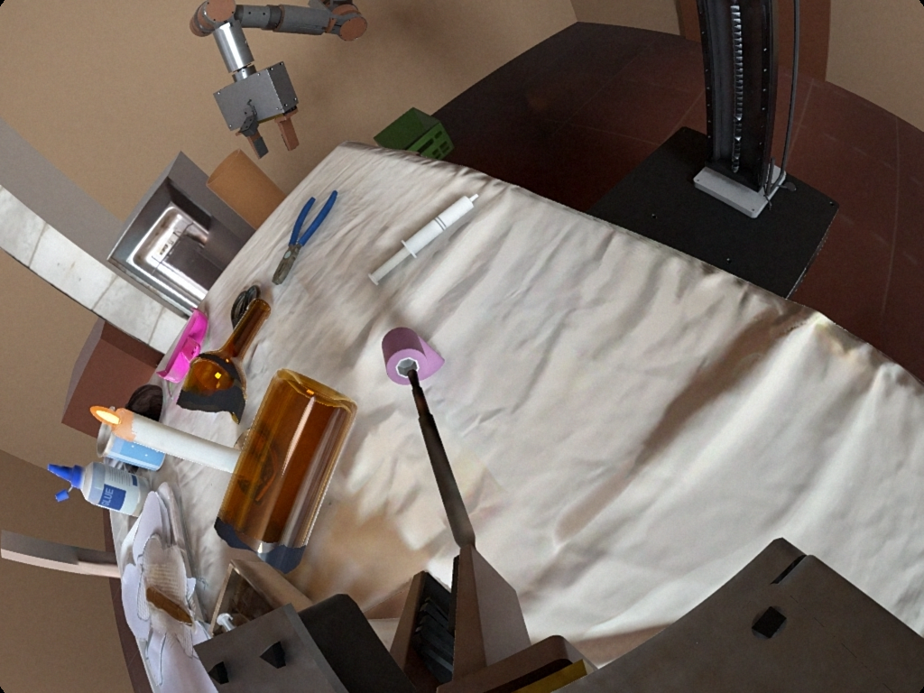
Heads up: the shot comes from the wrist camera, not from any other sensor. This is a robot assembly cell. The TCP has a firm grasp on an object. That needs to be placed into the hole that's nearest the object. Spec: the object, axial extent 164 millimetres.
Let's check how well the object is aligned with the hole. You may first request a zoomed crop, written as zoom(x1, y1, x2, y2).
zoom(360, 330, 460, 430)
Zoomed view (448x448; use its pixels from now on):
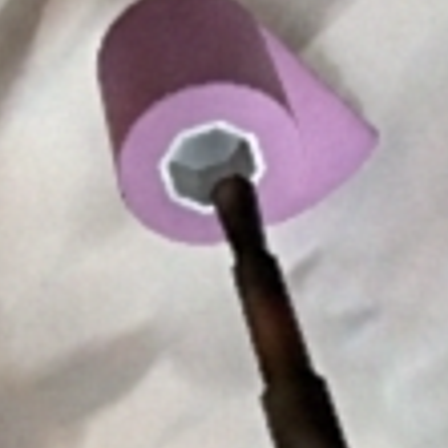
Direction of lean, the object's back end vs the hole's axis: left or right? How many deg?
0°
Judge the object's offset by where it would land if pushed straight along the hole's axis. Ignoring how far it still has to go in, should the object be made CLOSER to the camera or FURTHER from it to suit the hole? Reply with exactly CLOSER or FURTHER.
CLOSER
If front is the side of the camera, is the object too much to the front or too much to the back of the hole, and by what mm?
Too much to the back, 2.3 mm.
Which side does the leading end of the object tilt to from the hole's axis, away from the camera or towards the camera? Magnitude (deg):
0°
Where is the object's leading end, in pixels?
(232, 190)
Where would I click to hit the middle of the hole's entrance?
(212, 167)
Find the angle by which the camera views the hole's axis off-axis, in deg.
33
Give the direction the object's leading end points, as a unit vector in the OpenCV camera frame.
[-0.26, -0.47, 0.84]
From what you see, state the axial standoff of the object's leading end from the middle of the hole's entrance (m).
0.0037
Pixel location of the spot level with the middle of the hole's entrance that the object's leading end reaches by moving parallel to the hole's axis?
(228, 177)
